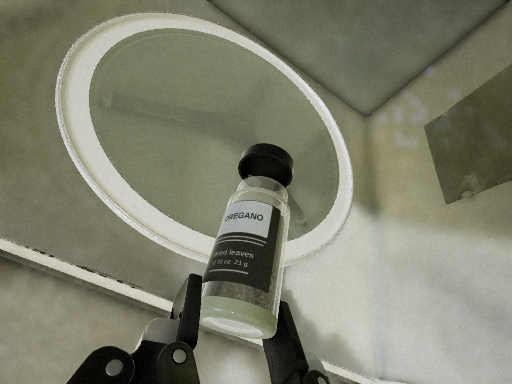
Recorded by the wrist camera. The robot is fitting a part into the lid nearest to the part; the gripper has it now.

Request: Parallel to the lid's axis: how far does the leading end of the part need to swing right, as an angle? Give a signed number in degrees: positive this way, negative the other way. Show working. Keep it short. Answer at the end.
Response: Leading end at (262, 194)
50 mm back along its center line: (248, 255)
If it were straight, that would be at (246, 256)
The difference has a component of 2.0 px right
At about 1.64 px/mm, that's 2.0 / 1.64 = 1.2 mm
Its back end leans asin(1.2 / 50) = 1° that way, so its leading end points left
Answer: 1
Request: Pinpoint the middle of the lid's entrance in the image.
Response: (264, 173)
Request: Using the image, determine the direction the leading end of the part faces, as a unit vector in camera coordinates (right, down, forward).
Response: [0.19, -0.74, 0.64]
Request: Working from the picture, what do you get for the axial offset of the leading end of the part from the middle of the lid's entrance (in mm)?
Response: 22.1 mm
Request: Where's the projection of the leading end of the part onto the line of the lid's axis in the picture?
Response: (259, 195)
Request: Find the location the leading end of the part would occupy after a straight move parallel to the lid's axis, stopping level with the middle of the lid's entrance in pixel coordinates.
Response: (267, 172)
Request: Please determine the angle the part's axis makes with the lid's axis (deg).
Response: 3 deg
